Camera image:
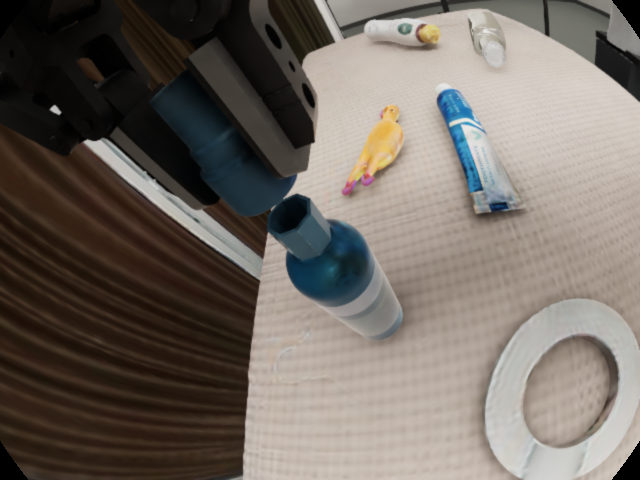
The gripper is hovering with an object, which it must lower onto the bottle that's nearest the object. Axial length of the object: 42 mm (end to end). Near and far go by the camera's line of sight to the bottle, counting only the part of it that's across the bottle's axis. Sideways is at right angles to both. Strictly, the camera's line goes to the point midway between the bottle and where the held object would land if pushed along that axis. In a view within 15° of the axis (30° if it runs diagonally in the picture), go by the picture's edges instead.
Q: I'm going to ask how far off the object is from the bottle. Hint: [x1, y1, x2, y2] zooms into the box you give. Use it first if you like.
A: [60, 10, 350, 300]
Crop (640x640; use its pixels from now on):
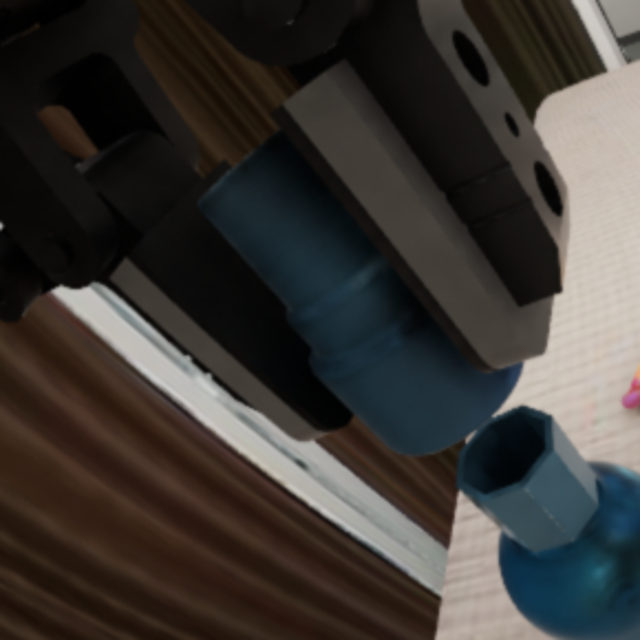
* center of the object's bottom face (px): x=451, y=389
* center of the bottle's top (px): x=502, y=451
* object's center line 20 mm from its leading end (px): x=361, y=284
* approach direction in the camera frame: [0.42, 0.51, 0.75]
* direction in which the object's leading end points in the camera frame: [0.43, 0.53, 0.73]
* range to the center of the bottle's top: 9.1 cm
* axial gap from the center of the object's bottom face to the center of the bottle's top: 16 mm
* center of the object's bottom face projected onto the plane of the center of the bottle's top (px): x=508, y=454
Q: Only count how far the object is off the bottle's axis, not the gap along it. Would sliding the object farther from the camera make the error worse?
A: No
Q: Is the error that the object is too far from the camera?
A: No
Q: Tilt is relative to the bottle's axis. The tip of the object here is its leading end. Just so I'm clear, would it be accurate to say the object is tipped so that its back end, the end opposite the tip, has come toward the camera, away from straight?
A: No
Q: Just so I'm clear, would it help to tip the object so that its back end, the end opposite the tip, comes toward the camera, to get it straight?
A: Yes
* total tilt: 2 degrees
